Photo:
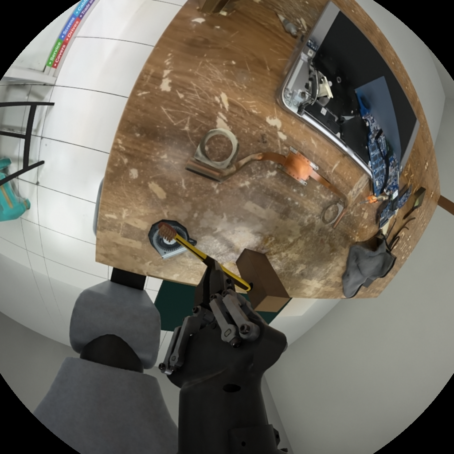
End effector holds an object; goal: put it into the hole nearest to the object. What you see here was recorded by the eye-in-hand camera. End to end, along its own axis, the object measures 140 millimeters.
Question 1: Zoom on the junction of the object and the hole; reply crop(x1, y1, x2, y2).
crop(200, 250, 300, 350)
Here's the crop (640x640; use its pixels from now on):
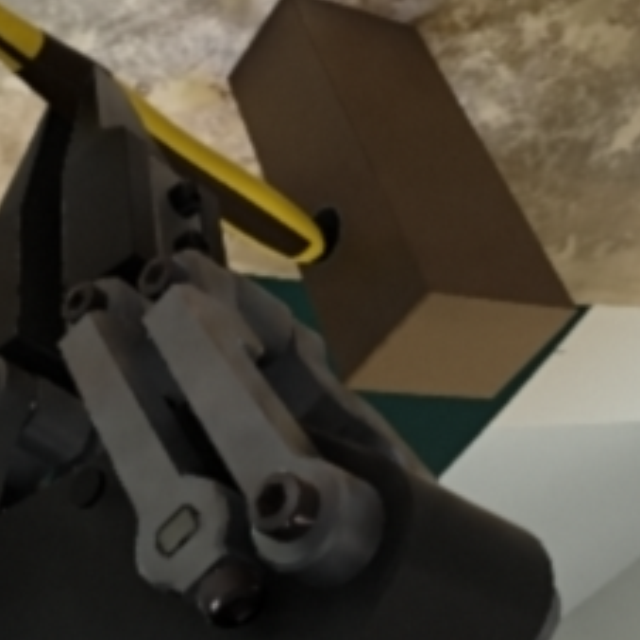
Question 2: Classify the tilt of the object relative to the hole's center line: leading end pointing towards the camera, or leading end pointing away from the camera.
Away
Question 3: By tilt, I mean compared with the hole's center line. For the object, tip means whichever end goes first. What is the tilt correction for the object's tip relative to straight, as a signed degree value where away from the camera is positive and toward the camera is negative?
-10.4°
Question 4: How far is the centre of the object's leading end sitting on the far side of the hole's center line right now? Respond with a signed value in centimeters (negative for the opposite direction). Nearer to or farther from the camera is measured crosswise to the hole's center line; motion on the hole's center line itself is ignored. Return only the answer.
-0.34
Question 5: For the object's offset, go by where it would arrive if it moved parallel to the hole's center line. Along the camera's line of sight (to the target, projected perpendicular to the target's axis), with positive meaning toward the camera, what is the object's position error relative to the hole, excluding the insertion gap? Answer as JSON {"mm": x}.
{"mm": 3.4}
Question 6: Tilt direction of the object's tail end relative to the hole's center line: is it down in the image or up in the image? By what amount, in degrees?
17.4 deg up
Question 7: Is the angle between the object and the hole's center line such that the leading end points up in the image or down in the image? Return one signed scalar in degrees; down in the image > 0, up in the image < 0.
+17.4
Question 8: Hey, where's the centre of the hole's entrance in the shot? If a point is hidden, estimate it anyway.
(322, 235)
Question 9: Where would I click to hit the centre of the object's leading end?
(315, 252)
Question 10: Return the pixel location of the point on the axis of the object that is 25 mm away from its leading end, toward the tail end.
(236, 199)
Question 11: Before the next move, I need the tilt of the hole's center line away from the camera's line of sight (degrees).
54.3
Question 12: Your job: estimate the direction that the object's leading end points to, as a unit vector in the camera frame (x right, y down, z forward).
[0.67, 0.60, 0.44]
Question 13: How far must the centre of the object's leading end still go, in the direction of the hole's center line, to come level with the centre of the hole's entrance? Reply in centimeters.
0.34 cm
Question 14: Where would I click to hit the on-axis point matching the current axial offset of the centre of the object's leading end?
(309, 233)
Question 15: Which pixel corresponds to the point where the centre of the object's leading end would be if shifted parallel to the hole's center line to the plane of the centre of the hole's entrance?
(328, 254)
